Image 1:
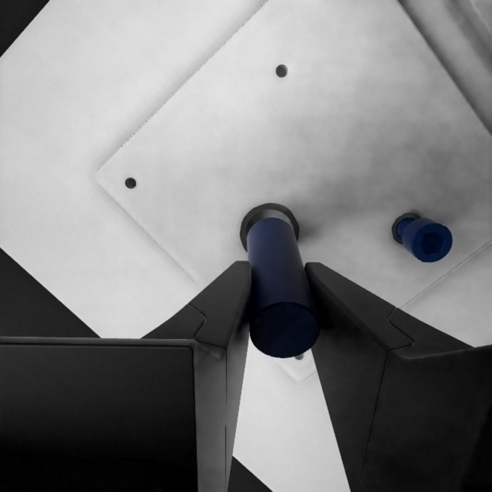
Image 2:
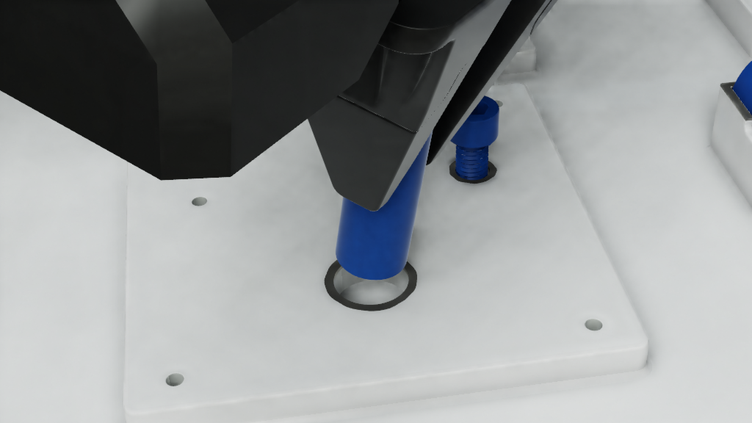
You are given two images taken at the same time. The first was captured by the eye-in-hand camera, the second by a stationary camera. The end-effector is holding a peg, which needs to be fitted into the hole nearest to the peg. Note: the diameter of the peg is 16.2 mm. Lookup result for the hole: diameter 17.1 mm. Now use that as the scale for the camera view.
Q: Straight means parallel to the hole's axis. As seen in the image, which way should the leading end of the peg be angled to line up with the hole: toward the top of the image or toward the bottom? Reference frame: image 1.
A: bottom

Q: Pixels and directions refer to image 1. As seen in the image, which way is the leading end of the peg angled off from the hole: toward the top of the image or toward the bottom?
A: top
